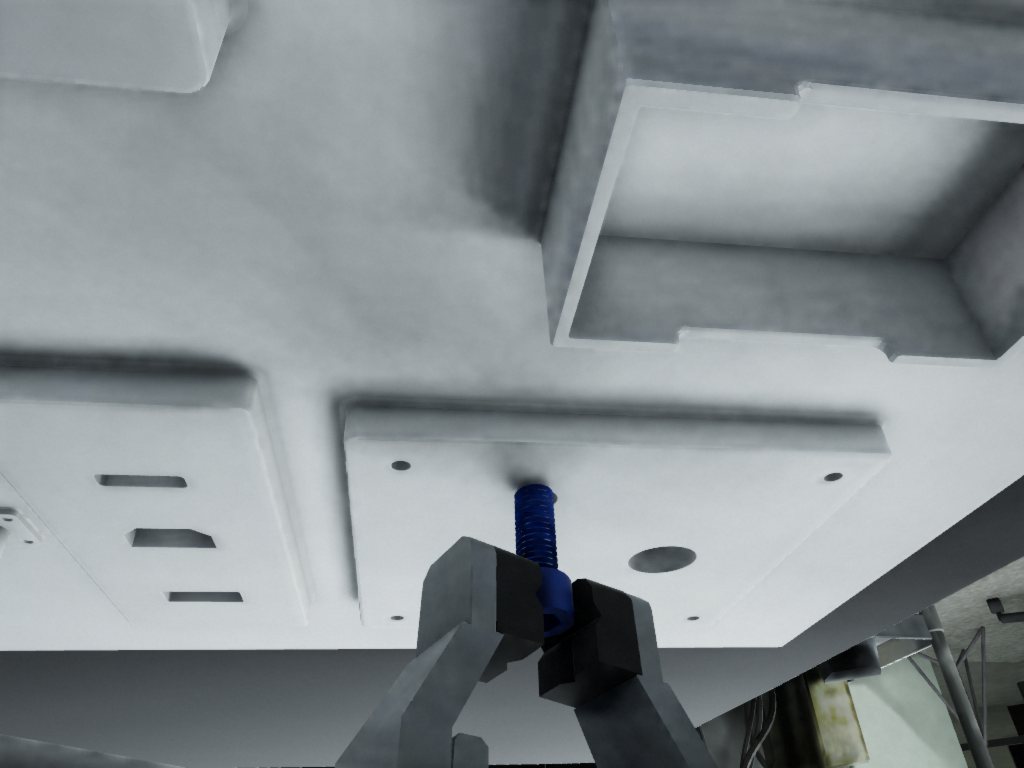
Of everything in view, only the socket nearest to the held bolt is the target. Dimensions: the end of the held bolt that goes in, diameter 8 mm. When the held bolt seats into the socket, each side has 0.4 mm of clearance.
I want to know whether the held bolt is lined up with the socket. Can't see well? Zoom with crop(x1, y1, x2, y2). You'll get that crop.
crop(450, 430, 710, 690)
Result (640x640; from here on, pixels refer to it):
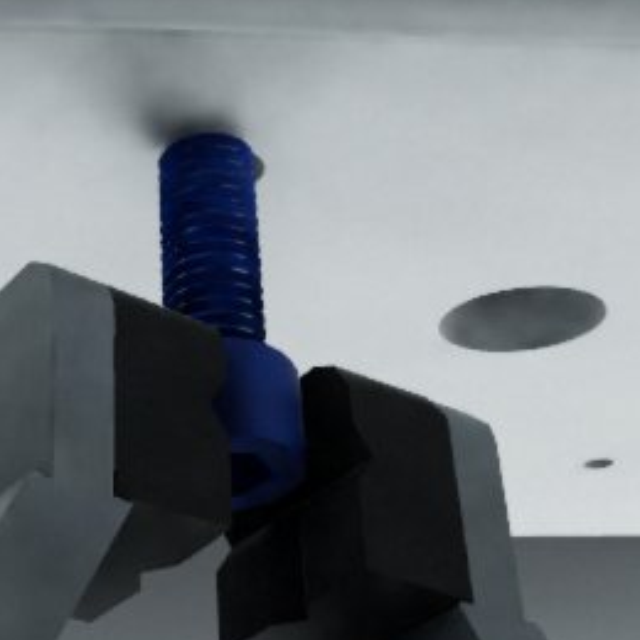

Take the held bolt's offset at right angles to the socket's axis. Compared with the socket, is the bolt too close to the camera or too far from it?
Too close

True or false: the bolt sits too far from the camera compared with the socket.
False

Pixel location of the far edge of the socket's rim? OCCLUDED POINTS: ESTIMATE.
(214, 195)

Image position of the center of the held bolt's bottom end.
(205, 158)

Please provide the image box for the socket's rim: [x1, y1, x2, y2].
[162, 148, 263, 195]

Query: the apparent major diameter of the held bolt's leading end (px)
96 px

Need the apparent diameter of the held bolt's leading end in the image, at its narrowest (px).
56 px

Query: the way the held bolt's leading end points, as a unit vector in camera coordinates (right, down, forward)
[-0.02, -0.72, 0.69]

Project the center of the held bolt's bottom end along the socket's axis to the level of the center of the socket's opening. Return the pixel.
(204, 143)

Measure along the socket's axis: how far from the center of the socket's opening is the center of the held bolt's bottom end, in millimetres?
1.5 mm

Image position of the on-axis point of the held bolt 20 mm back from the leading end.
(216, 373)

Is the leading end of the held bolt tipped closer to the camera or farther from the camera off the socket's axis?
Farther

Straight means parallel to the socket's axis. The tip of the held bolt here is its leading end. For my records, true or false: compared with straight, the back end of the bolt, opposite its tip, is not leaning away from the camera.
True

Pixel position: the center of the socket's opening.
(212, 172)

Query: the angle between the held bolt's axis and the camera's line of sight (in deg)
55°

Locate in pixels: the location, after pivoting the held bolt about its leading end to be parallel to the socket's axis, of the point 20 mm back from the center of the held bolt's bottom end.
(221, 388)

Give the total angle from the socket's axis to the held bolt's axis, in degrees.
8°

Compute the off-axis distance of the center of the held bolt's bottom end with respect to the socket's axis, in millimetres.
5.6 mm
